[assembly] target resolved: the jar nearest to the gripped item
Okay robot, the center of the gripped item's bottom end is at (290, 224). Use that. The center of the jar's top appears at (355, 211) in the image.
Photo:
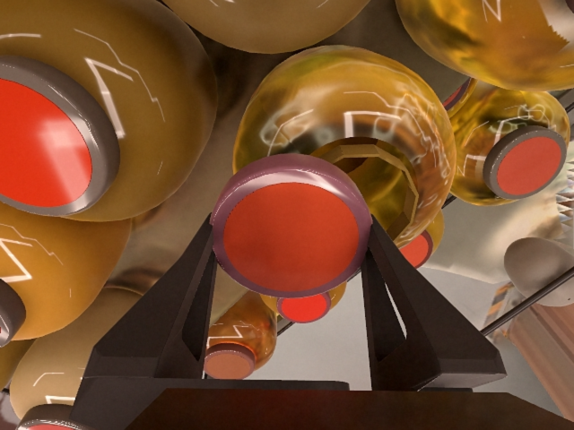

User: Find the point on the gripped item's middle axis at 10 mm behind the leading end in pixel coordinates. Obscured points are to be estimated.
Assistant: (291, 236)
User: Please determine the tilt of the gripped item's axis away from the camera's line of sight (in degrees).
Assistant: 34
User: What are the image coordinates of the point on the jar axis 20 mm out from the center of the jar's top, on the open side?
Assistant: (363, 235)
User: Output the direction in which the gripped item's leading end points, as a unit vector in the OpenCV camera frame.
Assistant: [-0.02, -0.53, 0.85]
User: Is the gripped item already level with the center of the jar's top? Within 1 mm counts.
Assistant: no
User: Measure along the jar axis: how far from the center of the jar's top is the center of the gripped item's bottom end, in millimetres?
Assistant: 7.7 mm
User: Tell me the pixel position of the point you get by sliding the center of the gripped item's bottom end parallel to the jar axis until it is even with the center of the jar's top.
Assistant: (290, 215)
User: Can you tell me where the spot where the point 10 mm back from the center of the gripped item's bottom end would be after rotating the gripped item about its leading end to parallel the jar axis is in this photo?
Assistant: (291, 236)
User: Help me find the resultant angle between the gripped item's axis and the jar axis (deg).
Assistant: 1
